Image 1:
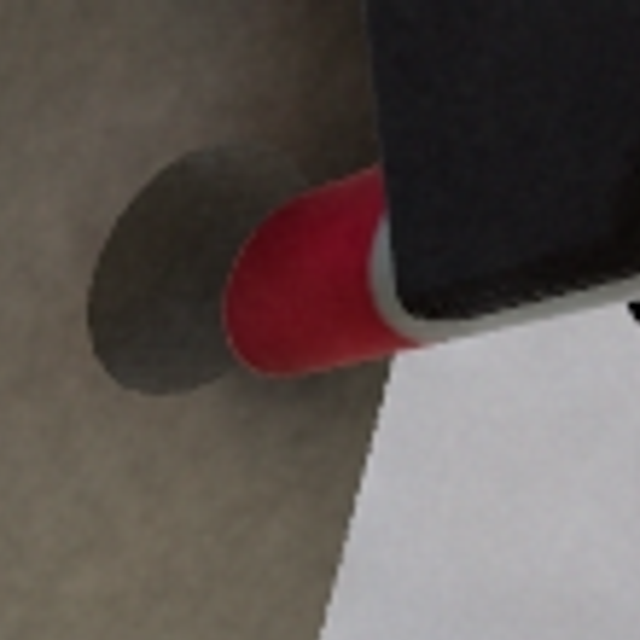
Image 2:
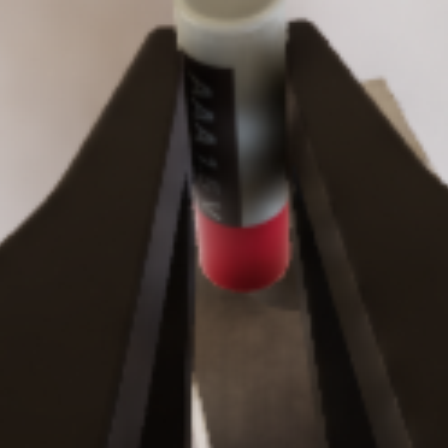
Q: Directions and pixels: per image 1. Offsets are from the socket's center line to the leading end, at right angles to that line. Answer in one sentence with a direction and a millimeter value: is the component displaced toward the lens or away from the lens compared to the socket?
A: It is displaced 6.0 mm away from the lens.
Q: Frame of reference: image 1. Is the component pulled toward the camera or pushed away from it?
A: pushed
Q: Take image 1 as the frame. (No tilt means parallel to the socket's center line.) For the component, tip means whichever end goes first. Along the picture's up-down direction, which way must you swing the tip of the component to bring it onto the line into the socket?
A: Upward
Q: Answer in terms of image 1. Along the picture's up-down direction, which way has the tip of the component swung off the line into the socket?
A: Downward
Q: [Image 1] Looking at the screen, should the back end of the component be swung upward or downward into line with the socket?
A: downward
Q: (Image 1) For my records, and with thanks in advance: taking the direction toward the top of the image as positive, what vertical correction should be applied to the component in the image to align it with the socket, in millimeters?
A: +1.2 mm
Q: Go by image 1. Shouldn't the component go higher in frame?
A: Yes
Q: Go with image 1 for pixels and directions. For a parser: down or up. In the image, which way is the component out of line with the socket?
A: down
